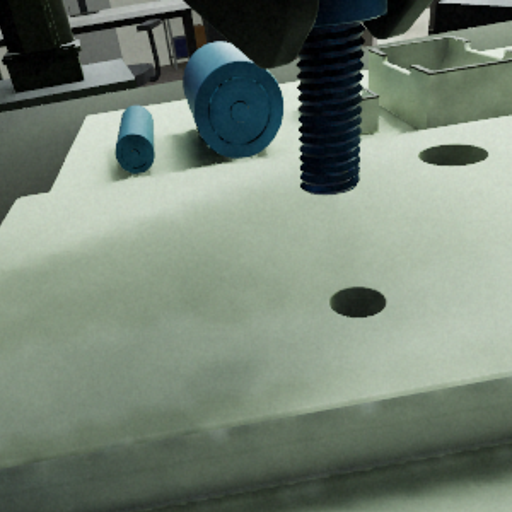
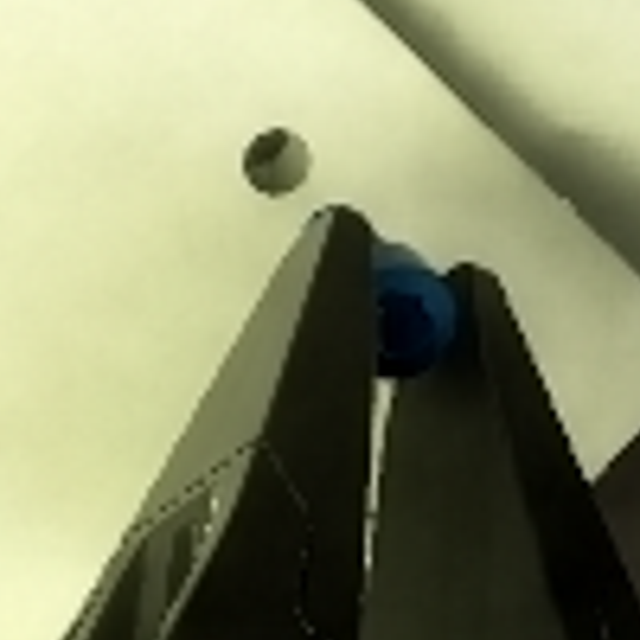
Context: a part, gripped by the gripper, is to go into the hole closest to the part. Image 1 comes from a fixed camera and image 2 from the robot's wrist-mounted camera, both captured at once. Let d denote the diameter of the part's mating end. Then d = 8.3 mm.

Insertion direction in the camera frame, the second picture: [-0.28, -0.39, 0.88]
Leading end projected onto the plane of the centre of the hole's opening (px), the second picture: (297, 186)
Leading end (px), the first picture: (329, 185)
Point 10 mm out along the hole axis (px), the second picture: (294, 185)
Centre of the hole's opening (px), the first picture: (357, 301)
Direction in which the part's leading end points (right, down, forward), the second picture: [-0.26, -0.38, 0.89]
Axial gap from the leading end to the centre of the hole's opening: 20 mm
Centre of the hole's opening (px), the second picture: (278, 162)
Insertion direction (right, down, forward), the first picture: [0.12, 0.79, 0.60]

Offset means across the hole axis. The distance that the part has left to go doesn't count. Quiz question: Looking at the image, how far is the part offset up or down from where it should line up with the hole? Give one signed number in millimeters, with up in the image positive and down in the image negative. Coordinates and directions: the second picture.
-3 mm

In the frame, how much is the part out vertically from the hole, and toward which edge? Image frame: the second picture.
3 mm, toward the bottom edge

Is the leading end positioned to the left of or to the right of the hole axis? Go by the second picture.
Right

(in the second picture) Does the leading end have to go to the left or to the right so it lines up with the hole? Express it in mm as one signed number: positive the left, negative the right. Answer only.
2
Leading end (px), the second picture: (334, 235)
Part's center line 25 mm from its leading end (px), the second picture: (389, 313)
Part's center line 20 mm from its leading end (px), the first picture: (329, 21)
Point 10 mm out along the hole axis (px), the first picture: (358, 246)
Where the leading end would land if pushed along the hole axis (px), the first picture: (331, 303)

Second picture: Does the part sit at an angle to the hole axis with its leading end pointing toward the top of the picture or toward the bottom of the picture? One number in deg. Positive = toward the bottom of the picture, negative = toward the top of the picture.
1
